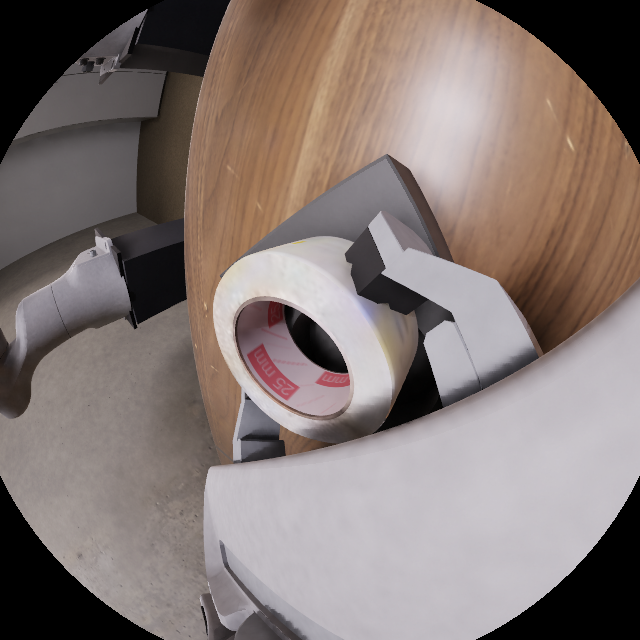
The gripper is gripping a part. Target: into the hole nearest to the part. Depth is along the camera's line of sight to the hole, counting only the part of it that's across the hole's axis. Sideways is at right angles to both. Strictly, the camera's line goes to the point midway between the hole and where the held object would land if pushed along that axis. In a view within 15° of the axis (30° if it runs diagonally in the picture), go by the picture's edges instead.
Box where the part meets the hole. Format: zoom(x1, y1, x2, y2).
zoom(150, 120, 530, 500)
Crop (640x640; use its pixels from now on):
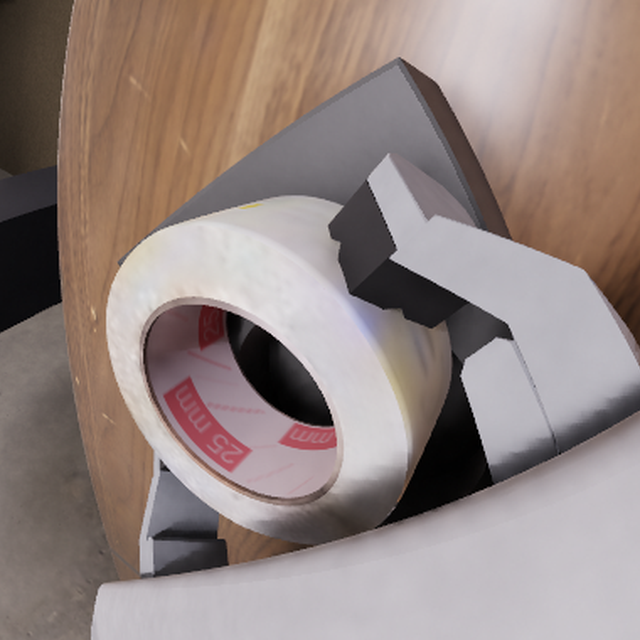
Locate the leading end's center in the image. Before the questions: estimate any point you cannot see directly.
[302, 346]
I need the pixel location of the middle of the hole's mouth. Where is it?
[347, 427]
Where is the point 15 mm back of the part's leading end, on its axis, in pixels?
[266, 378]
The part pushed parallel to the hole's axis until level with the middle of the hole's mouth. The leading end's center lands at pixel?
[305, 343]
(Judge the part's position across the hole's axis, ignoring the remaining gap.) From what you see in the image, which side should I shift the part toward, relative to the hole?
The right
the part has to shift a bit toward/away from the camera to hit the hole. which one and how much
away, 12.5 mm
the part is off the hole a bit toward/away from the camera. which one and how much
toward, 12.5 mm
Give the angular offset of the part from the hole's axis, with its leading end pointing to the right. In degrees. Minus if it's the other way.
1.6
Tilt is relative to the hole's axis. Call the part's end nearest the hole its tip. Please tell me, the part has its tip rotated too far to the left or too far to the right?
Too far to the right.
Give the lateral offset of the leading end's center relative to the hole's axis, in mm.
24.0 mm
